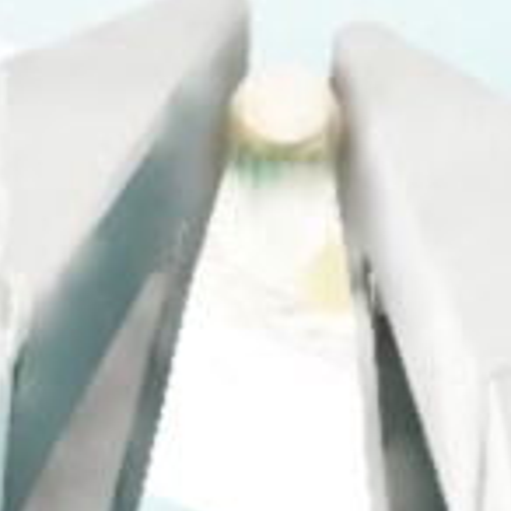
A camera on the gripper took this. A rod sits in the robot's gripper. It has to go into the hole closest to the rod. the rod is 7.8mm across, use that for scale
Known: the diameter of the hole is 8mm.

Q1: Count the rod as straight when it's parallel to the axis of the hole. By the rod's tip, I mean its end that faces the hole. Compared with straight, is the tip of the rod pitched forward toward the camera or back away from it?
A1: The tip is pitched back away from the camera.

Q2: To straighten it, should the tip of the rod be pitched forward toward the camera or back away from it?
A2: The tip should be pitched forward toward the camera.

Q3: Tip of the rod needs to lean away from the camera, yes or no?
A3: No

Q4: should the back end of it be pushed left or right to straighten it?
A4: left

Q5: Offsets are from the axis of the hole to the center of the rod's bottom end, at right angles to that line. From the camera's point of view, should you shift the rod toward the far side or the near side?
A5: The near side

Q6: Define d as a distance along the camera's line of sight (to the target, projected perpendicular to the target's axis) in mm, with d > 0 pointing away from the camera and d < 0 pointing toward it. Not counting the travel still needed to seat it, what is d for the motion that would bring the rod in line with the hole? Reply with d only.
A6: -2

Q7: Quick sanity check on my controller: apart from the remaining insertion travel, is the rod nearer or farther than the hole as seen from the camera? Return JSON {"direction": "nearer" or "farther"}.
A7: {"direction": "farther"}

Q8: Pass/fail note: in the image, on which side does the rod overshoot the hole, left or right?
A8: Left

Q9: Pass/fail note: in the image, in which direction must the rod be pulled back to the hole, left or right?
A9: Right

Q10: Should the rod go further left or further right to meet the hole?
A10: right
